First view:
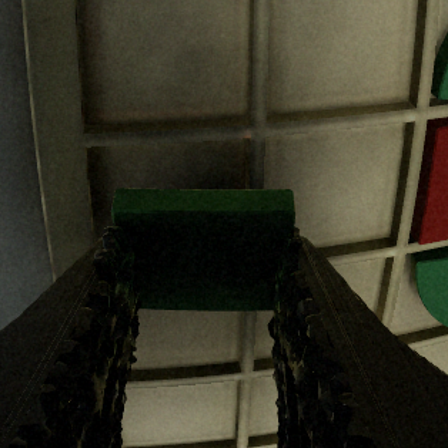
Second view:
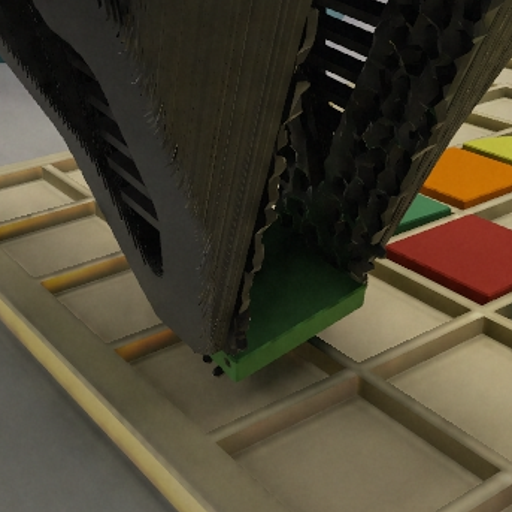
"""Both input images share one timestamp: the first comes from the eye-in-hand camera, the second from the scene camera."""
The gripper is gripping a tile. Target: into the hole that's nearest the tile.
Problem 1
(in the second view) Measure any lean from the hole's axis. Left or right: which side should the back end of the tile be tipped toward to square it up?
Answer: Left

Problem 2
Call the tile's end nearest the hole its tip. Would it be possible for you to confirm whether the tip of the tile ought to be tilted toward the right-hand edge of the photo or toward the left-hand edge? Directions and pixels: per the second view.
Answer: It ought to be tilted toward the right-hand edge.

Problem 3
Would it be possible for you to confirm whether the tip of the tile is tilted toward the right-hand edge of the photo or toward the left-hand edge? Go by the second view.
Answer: It is tilted toward the left-hand edge.

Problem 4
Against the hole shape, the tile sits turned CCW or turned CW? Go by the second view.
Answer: CCW

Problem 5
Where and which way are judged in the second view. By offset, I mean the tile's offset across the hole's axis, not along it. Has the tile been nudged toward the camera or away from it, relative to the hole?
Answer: Away from it

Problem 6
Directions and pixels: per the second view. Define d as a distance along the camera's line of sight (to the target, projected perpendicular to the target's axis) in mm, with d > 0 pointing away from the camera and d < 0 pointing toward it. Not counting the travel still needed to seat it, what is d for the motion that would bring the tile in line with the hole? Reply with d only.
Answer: -3.1

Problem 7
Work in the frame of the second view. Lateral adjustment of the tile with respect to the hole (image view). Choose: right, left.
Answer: Left

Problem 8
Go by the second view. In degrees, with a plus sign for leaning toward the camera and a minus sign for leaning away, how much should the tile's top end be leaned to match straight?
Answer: -18°
